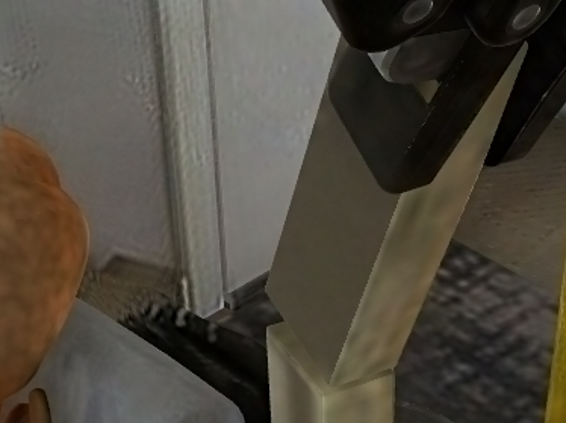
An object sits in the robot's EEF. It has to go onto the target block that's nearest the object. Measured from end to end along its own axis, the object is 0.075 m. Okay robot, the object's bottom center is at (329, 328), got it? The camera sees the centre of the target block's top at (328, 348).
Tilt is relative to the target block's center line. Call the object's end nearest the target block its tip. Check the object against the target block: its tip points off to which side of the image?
Left
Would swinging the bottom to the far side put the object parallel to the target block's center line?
No
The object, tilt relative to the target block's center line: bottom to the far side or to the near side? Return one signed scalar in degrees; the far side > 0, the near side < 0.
12.9
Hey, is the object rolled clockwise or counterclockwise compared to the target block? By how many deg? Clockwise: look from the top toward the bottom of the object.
Counterclockwise, 5.4°
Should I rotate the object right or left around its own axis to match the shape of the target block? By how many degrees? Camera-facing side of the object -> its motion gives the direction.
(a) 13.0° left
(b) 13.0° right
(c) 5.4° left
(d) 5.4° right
c
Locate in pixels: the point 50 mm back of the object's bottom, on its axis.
(405, 128)
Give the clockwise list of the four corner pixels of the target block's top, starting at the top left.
(263, 325), (334, 303), (396, 372), (323, 397)
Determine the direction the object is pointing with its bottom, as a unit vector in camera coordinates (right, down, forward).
[-0.25, 0.64, 0.72]
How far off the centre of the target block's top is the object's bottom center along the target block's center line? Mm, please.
4.6 mm
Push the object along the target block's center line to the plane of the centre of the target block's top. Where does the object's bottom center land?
(329, 348)
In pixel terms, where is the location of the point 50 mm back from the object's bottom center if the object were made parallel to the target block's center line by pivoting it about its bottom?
(324, 83)
